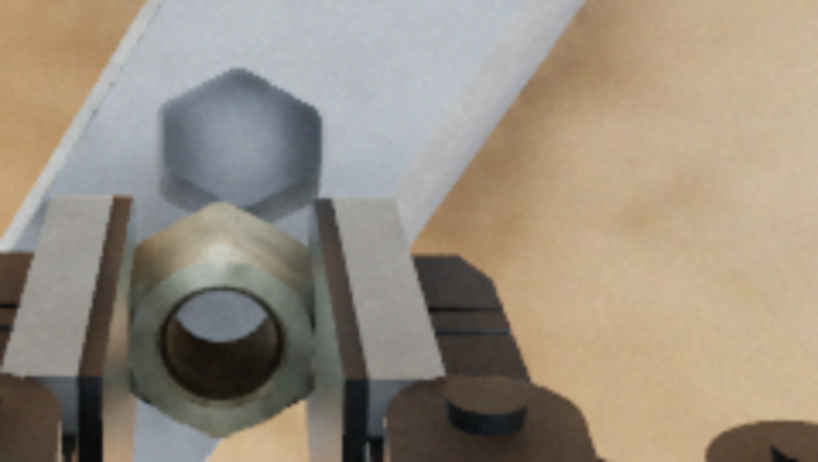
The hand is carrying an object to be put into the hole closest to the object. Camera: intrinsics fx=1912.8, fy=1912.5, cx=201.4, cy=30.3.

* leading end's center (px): (220, 291)
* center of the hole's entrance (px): (238, 154)
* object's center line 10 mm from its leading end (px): (221, 342)
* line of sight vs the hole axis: 25 degrees
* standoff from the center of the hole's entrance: 24 mm
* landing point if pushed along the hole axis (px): (238, 169)
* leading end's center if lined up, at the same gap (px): (220, 274)
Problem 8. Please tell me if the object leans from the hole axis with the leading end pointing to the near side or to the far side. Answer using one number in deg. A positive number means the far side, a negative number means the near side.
6
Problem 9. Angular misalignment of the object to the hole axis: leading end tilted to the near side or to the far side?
far side
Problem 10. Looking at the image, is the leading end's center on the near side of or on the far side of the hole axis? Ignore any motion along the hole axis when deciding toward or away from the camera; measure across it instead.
far side
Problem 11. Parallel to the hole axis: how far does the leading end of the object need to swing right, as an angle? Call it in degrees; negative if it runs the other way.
3
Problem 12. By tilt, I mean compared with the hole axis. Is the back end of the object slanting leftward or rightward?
It slants rightward.
